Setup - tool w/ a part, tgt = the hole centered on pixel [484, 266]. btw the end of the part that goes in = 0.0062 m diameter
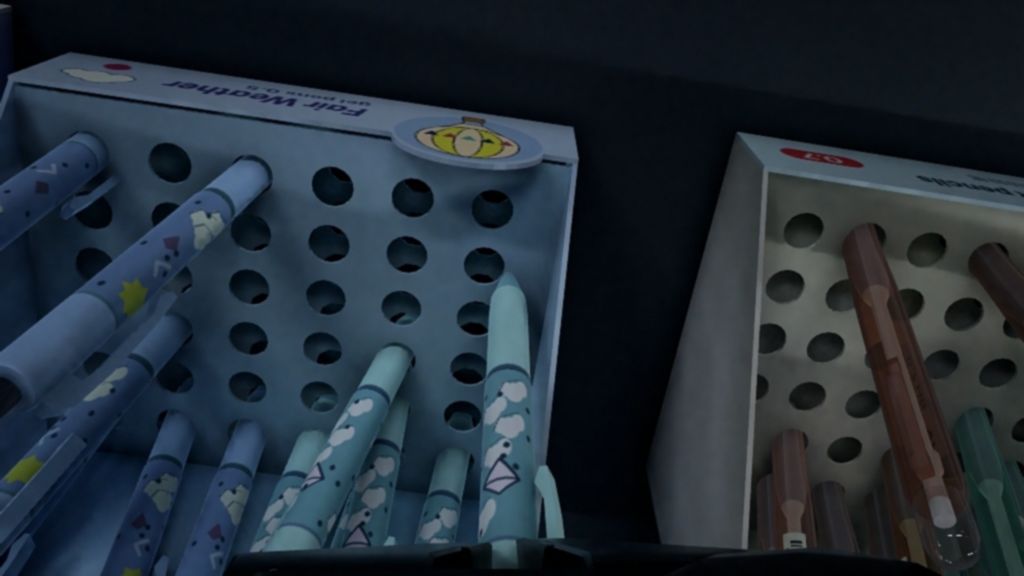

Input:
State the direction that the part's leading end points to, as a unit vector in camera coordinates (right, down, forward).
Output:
[0.00, -0.51, 0.86]
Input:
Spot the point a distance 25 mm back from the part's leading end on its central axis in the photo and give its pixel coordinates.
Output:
(508, 323)
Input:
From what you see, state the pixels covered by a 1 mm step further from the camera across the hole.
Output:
3.2
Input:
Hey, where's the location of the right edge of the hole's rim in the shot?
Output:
(504, 267)
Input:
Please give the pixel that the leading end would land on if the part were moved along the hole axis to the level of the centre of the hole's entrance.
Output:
(508, 272)
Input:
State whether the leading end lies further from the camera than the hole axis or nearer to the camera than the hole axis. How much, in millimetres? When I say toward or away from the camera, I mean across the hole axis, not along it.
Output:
Further, 1.6 mm
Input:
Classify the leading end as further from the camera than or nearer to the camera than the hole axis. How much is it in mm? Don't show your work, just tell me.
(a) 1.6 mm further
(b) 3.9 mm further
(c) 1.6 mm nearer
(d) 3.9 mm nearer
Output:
a
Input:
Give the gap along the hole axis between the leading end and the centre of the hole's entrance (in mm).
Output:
1.7 mm
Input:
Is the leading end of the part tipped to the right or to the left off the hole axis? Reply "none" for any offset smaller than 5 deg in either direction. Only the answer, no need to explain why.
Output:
none
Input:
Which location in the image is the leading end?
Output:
(508, 274)
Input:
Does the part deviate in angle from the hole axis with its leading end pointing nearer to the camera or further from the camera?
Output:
Nearer
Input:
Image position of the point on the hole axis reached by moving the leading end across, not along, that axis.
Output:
(483, 268)
